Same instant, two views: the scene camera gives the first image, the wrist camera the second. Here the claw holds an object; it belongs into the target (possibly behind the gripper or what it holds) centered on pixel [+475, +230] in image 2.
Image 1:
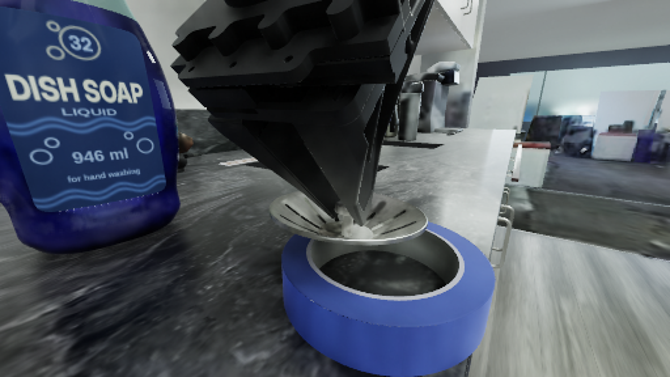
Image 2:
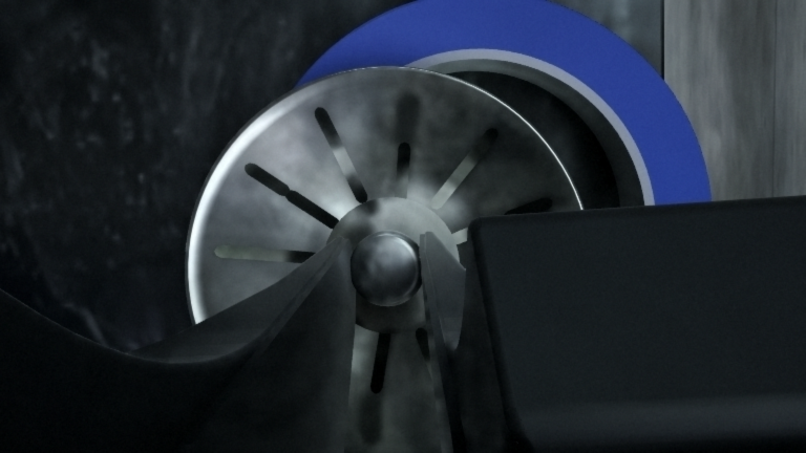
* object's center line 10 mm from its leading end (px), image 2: [388, 268]
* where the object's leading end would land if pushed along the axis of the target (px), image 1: [345, 243]
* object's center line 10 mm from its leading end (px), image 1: [346, 218]
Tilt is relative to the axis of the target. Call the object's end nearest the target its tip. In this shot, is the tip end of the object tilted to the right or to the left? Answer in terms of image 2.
It's tilted to the left.
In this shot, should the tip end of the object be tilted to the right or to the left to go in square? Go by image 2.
It should be tilted to the right.
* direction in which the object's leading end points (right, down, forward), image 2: [0.03, -0.05, 1.00]
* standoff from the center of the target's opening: 5.0 mm
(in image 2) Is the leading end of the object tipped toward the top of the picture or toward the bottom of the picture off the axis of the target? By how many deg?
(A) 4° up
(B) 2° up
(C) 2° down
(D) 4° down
D
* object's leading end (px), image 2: [390, 263]
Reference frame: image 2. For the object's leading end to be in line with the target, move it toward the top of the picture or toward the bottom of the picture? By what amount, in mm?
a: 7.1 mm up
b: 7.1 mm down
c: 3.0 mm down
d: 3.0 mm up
a
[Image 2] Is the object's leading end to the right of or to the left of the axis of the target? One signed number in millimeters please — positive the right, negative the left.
-19.0
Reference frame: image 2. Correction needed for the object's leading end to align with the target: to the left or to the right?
right
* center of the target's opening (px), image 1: [381, 248]
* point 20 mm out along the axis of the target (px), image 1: [383, 214]
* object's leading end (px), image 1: [345, 235]
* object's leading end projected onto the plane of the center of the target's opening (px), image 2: [392, 260]
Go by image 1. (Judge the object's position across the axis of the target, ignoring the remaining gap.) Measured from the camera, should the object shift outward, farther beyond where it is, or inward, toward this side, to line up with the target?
Inward
